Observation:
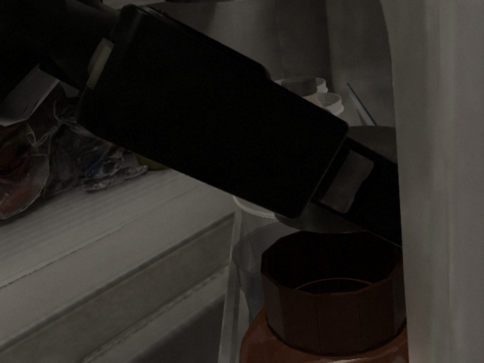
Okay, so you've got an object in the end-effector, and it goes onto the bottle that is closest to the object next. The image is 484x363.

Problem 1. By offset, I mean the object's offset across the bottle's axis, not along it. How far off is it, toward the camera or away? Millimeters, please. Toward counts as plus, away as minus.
-21.7 mm
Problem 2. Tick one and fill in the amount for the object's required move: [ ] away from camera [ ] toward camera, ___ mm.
Toward camera, 21.7 mm
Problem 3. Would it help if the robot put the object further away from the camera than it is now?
No
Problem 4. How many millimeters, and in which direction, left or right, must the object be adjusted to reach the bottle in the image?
7.4 mm, left
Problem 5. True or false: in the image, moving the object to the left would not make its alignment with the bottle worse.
True
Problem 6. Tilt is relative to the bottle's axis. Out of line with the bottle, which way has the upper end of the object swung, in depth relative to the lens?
Away from the lens
